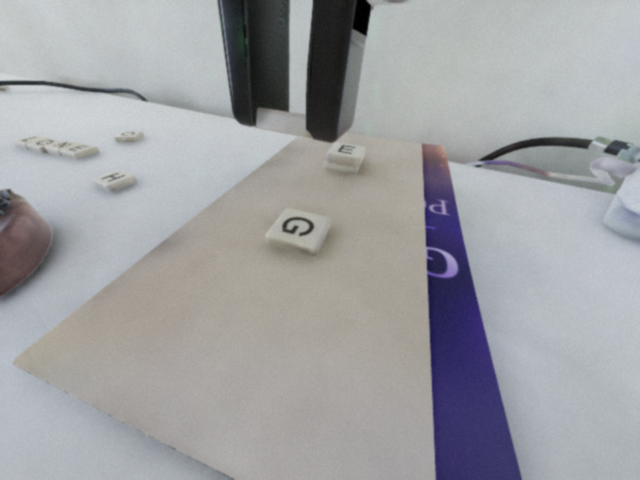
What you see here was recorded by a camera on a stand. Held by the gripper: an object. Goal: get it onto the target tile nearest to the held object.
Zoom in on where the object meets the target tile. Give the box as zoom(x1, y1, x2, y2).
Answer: zoom(230, 50, 470, 290)
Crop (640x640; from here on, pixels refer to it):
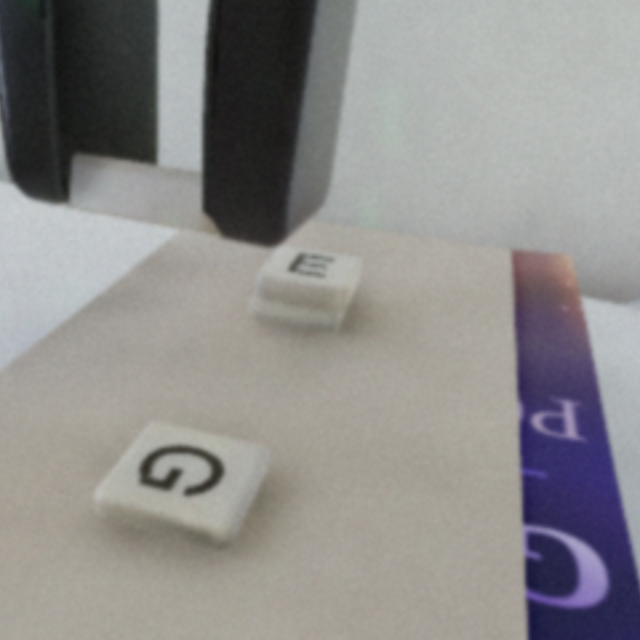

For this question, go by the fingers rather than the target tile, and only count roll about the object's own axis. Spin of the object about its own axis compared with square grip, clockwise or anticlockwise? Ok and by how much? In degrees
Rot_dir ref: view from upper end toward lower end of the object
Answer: clockwise, 8°

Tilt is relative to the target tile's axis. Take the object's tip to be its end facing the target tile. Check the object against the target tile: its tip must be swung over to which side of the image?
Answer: Right

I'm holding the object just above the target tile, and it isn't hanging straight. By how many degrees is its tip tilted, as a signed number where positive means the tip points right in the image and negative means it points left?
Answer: -9°

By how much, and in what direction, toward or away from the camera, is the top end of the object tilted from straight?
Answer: 17° away from the camera

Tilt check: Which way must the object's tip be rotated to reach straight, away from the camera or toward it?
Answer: The tip must be rotated 17° away from the camera.

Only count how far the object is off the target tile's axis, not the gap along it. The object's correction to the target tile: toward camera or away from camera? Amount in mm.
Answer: Toward camera, 5.4 mm.

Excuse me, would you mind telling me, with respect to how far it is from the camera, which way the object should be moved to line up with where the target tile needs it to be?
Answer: Nearer the camera

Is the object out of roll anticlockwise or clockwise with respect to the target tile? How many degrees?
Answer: clockwise, 8°

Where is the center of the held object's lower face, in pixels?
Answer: [176, 227]

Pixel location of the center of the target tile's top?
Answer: [185, 467]

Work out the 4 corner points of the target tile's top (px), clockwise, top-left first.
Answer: [151, 416], [272, 444], [228, 531], [87, 494]

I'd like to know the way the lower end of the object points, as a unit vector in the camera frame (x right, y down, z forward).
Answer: [-0.17, 0.90, 0.41]

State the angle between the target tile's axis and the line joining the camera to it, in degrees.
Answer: 52°

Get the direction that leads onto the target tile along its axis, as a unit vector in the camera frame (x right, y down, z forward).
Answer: [-0.04, 0.74, 0.67]

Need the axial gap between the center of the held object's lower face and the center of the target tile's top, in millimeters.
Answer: 29.8 mm

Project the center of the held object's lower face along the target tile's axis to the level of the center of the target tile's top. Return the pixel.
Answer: [182, 444]

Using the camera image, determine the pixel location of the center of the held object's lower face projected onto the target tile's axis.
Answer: [179, 244]
